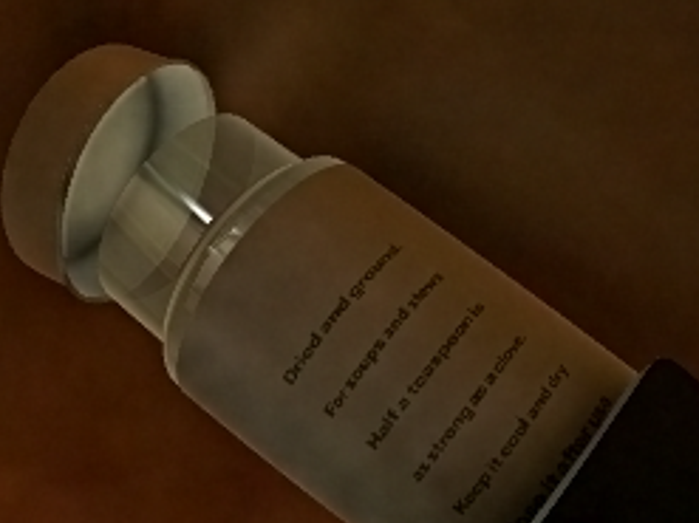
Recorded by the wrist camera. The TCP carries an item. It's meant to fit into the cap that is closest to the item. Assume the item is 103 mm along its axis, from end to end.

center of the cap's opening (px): (144, 184)
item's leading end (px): (180, 210)
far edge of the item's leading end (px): (222, 229)
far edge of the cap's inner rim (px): (192, 206)
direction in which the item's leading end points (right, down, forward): [-0.80, -0.60, 0.03]
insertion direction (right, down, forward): [-0.91, -0.41, 0.00]
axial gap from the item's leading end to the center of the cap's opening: 4.7 mm
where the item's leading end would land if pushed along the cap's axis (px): (158, 200)
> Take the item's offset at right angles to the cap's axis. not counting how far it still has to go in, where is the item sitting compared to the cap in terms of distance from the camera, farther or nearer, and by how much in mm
farther, 6.7 mm
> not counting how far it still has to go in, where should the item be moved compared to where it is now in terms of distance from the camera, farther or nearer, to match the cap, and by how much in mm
nearer, 6.7 mm
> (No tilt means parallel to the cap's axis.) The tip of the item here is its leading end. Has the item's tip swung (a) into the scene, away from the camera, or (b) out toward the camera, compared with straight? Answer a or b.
a
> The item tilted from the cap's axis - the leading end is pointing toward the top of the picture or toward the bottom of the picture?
up
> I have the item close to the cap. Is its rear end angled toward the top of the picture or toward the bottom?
Bottom
